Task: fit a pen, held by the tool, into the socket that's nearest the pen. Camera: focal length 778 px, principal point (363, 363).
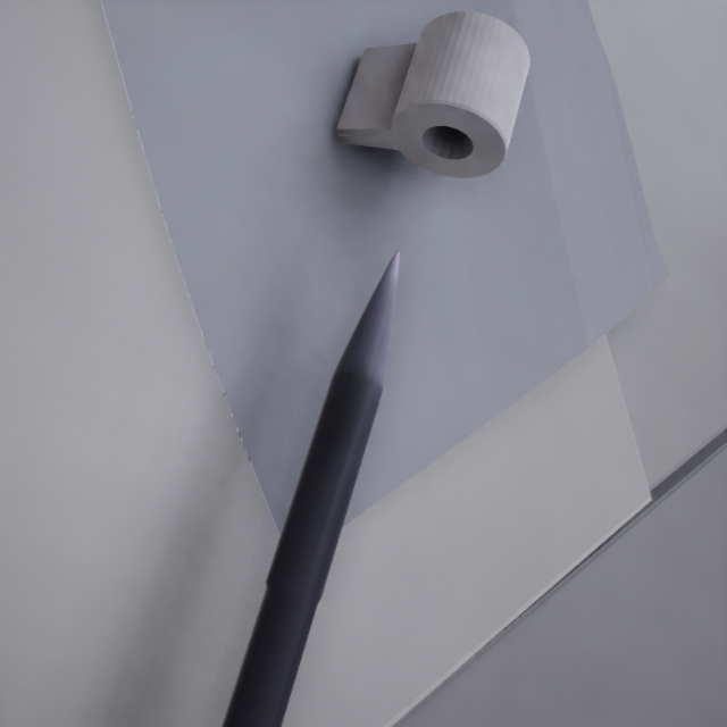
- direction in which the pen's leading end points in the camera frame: [0.27, -0.91, 0.32]
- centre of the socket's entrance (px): (447, 143)

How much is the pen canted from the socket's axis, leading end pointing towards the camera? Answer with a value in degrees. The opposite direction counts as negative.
0
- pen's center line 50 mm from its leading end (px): (314, 526)

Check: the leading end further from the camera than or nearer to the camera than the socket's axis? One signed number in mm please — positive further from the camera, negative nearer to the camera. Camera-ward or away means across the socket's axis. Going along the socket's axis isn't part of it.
-0.5
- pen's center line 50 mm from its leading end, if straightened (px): (314, 526)
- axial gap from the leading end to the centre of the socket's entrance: 25.0 mm
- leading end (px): (397, 252)
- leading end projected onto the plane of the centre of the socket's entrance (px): (432, 137)
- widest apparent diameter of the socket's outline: 52 px
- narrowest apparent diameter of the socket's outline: 31 px
